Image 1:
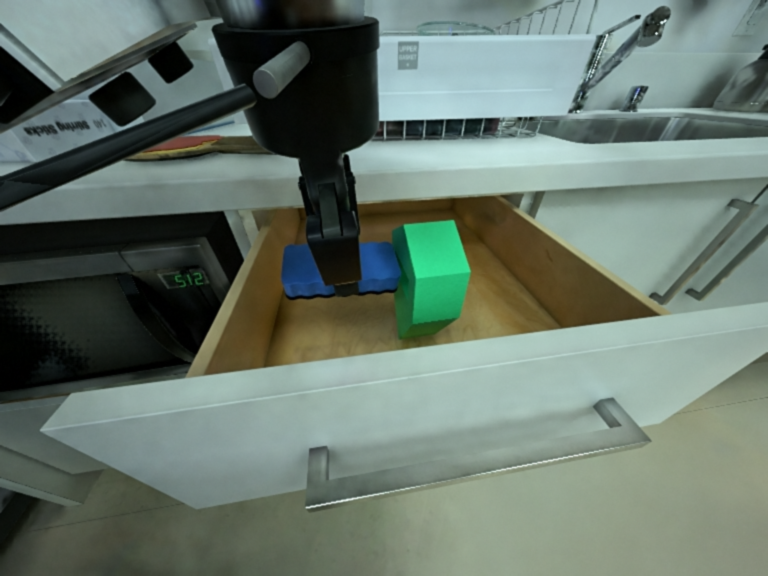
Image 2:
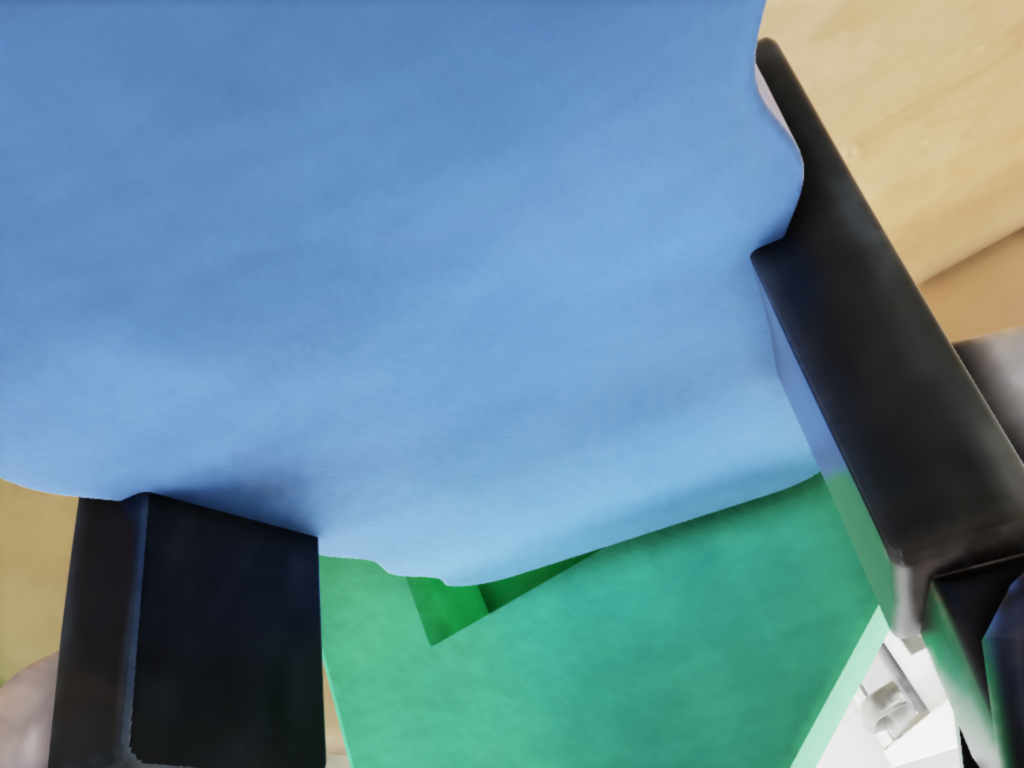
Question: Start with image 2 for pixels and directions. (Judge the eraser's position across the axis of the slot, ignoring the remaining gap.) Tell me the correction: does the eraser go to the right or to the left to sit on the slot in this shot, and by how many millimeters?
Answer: To the left, 10 millimeters
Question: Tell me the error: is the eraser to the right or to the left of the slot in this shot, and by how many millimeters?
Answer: To the right, 10 millimeters
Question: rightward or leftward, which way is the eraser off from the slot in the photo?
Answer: rightward
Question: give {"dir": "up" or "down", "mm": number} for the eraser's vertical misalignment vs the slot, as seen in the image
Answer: {"dir": "up", "mm": 1}
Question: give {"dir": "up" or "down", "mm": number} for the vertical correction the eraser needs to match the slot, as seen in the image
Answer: {"dir": "down", "mm": 1}
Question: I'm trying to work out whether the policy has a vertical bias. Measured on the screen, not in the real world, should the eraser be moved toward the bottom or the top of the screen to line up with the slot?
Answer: Bottom
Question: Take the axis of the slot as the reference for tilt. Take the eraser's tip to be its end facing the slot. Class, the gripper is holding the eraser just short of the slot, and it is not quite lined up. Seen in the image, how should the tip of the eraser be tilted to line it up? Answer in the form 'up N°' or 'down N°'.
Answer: down 5.0°
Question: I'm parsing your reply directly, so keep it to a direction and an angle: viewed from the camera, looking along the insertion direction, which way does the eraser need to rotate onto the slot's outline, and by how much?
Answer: counterclockwise 12.4°
